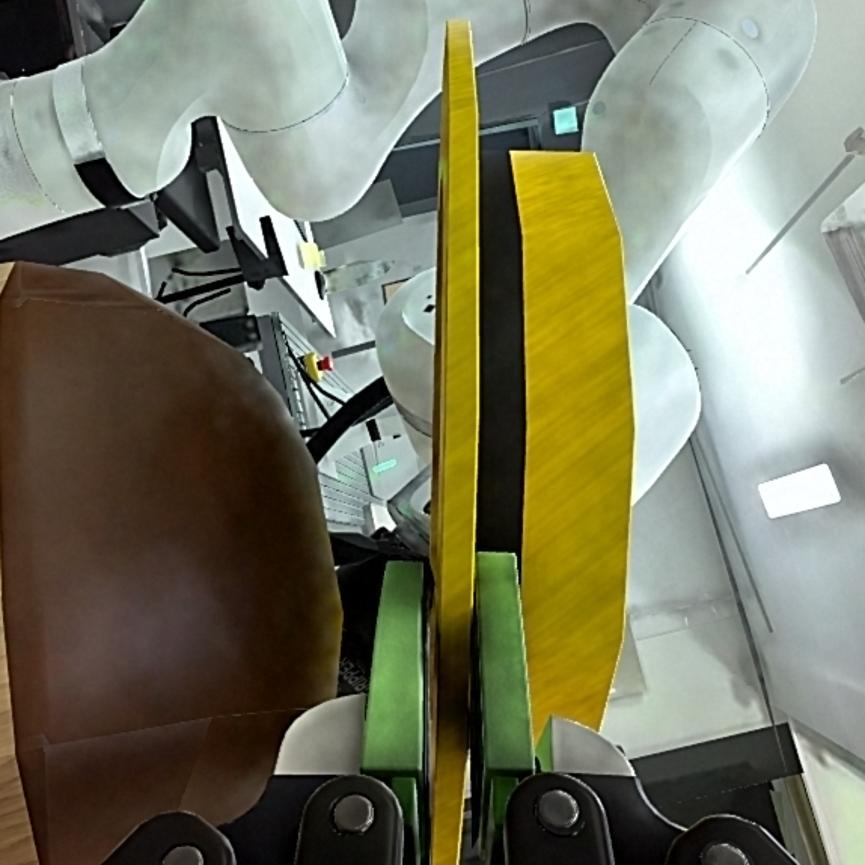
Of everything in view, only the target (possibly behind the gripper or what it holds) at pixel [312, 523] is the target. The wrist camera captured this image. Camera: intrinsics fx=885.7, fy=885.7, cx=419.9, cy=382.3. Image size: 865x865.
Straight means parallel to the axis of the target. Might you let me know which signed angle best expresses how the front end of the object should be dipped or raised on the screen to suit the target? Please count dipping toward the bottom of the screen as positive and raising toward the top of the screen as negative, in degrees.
+16°
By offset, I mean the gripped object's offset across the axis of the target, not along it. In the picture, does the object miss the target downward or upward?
It misses upward in the picture.
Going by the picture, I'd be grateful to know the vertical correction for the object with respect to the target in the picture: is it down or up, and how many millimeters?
Down, 11.2 mm
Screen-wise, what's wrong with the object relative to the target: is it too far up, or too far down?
It's too far up on the screen.
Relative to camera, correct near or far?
Near
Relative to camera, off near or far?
Far
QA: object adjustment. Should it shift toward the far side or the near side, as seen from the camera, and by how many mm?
Near side, 14.7 mm
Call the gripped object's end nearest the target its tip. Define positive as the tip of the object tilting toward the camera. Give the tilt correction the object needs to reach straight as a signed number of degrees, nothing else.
-5
